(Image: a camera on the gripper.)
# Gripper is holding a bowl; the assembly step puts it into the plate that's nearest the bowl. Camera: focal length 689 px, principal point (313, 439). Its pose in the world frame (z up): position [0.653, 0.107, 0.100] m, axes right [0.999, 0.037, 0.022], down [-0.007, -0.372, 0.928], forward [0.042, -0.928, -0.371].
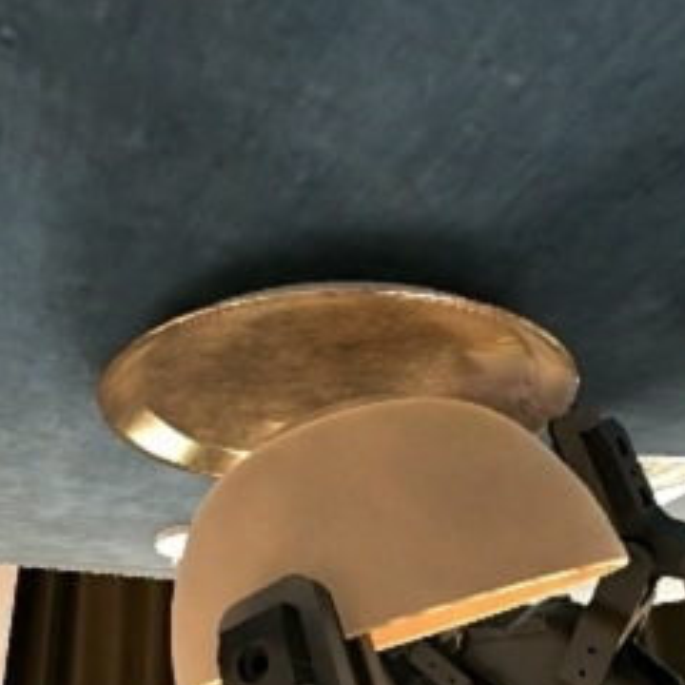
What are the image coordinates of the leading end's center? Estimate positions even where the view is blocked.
(339, 435)

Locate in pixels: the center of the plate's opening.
(337, 418)

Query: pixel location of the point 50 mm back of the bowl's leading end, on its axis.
(395, 607)

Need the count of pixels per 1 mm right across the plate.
3.3

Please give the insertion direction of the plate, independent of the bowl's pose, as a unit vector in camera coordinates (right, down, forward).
[-0.02, -0.93, 0.37]

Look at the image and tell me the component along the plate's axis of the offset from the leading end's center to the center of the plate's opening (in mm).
9.3 mm

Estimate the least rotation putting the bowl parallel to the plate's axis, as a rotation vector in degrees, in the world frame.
[-1, -15, 0]

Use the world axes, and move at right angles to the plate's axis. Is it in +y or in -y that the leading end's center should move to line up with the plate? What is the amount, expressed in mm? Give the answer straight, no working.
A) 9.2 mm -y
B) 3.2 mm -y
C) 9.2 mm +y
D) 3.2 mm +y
A

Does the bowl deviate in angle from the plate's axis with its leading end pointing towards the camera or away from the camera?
Towards

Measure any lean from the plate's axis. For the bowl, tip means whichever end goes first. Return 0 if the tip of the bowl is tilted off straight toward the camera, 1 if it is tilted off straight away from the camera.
0

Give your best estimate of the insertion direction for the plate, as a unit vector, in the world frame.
[0.00, 0.00, -1.00]

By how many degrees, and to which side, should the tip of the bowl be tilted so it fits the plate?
14.7° to the right

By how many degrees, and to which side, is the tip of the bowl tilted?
14.7° to the left

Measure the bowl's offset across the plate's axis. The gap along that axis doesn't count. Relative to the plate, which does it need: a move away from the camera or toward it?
away
